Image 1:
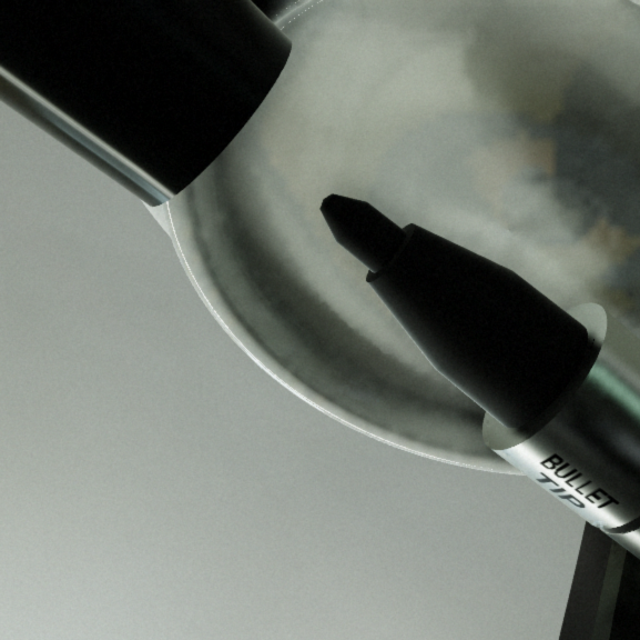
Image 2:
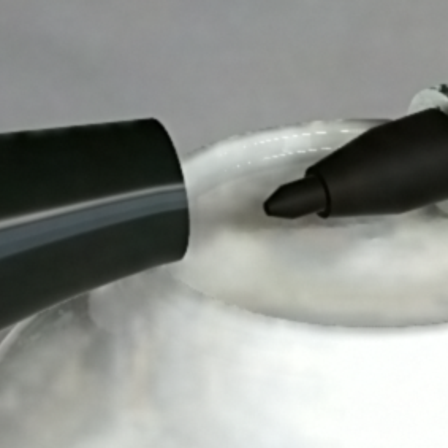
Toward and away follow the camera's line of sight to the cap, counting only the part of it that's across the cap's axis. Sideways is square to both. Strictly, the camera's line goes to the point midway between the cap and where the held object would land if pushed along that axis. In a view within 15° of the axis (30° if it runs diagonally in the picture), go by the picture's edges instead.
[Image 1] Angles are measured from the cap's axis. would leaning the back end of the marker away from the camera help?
yes
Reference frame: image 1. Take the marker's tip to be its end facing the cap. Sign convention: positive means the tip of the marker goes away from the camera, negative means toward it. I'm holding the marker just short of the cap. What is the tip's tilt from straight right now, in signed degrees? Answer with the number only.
7
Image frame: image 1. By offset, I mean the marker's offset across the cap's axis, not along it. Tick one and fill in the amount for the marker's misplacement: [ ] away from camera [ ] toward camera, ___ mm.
Away from camera, 4.0 mm
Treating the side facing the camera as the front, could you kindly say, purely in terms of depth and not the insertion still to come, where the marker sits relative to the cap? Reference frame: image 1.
Behind it
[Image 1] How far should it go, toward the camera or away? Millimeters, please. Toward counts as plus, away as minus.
+4.0 mm
